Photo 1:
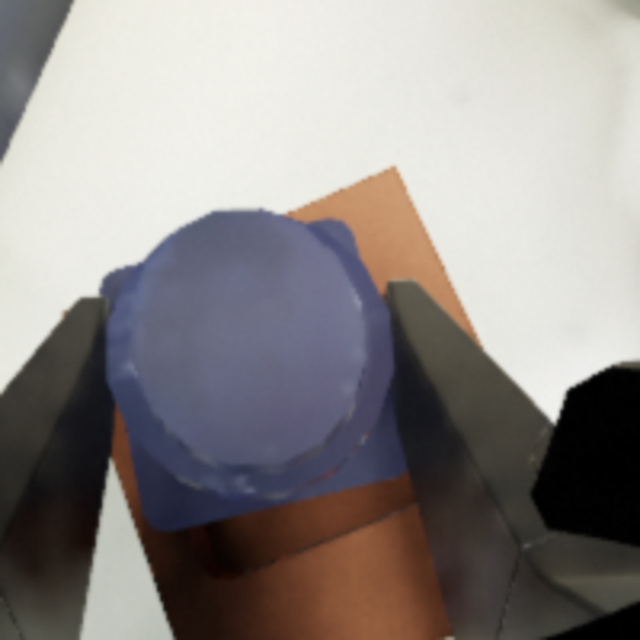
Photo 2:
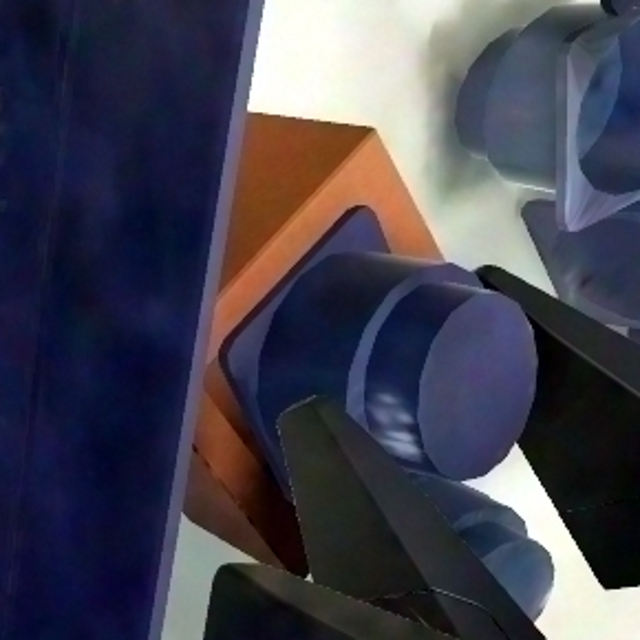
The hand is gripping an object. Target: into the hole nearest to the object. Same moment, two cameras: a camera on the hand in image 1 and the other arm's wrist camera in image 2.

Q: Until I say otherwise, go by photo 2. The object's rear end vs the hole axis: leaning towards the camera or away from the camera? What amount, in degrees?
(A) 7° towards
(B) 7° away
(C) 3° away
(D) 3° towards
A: C

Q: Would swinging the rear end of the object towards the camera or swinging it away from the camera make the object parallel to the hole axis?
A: Towards

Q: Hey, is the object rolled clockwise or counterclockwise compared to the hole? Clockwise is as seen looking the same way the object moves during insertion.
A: Clockwise

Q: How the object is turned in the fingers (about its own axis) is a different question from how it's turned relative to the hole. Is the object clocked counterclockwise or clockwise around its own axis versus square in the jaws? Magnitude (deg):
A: Counterclockwise, 11°

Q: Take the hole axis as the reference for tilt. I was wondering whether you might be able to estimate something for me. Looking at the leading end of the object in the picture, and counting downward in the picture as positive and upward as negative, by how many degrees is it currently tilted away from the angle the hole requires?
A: +7°

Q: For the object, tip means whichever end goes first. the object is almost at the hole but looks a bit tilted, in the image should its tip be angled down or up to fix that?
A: its tip should be angled up.

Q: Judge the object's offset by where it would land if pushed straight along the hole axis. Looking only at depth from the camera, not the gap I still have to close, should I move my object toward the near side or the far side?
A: Toward the far side.
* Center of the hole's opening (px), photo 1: (283, 410)
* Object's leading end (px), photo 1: (252, 370)
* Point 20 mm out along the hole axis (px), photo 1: (266, 401)
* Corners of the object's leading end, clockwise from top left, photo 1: (97, 277), (346, 217), (419, 471), (149, 536)
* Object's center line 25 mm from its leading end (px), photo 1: (247, 338)
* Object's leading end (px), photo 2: (324, 357)
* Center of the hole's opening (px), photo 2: (320, 365)
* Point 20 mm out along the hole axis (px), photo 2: (409, 397)
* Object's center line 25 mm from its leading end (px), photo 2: (455, 383)
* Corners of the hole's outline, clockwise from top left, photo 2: (353, 209), (435, 353), (290, 507), (195, 378)
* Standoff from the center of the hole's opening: 6.0 mm
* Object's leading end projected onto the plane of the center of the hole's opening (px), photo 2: (299, 349)
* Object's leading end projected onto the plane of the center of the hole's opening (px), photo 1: (257, 374)
